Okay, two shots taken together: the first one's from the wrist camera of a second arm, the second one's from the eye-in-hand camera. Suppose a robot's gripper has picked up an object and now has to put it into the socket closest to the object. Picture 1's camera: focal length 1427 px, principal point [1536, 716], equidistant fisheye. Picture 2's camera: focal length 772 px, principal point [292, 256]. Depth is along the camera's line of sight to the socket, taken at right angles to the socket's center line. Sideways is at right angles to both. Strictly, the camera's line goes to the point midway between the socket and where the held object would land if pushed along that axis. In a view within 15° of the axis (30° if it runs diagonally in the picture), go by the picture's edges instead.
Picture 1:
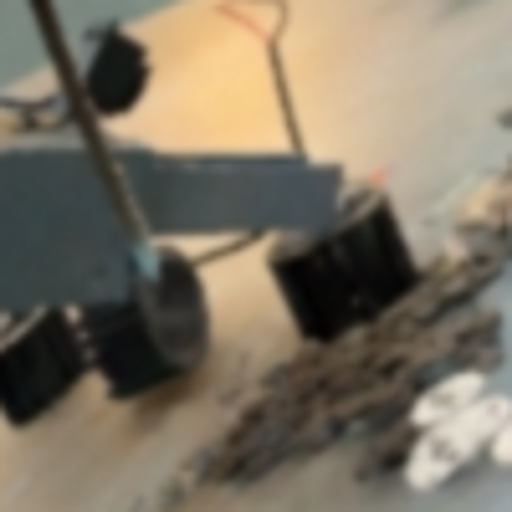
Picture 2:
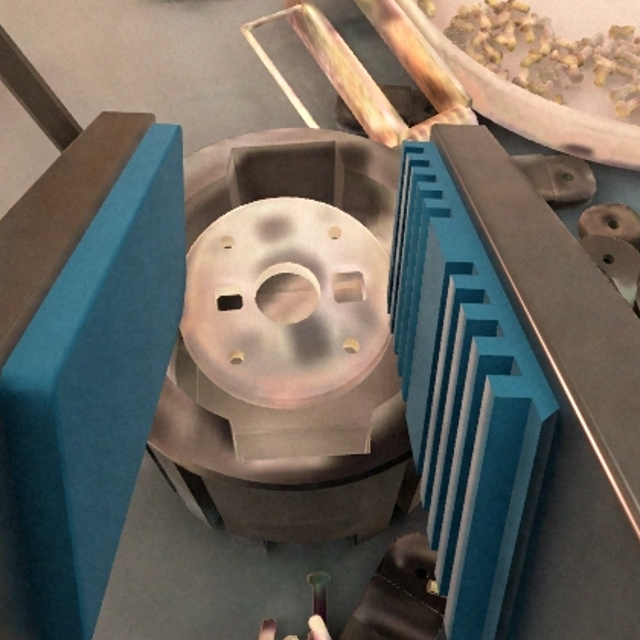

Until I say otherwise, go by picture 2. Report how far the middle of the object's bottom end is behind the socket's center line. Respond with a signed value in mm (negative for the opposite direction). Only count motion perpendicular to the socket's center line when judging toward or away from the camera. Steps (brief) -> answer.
Picture 2: bottom at [287, 301], socket at [291, 282]
Picture 1: bottom at [312, 221], socket at [323, 221]
Let g be the gap along the axis, d the offset away from picture 2's camera, and s the offset to the right in picture 2
s ≈ -0.8 mm
In picture 2 it looks -2.3 mm out along the axis: 0.49 g + 0.87 d + 0.01 s = -2.3
In picture 1 it looks 2.2 mm out along the axis: 0.96 g + 0.1 d - 0.24 s = 2.2
Solving: g = 2.5 mm, d = -4.1 mm
Answer: -4.1
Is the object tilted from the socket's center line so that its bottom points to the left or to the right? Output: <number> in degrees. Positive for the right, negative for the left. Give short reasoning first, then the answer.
Bottom at [287, 301]
10 mm back along its center line: [287, 266]
If it were straight, that would be at [282, 258]
The difference has a component of 4.2 px to the right
At about 9.38 px/mm, that's 4.2 / 9.38 = 0.4 mm
Its top leans asin(0.4 / 10) = 2° that way, so its bottom points to the left
Answer: -2
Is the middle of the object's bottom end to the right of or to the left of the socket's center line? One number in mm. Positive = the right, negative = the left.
-0.8
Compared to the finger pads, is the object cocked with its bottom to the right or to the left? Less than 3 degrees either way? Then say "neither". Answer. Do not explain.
neither
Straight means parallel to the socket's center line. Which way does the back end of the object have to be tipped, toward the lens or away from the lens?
Away from the lens
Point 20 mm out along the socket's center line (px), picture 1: [303, 172]
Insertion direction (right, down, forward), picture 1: [-0.02, 0.67, 0.74]
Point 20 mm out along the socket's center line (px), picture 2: [283, 185]
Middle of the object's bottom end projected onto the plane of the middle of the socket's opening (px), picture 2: [287, 311]
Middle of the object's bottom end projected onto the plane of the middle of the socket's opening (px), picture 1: [314, 227]
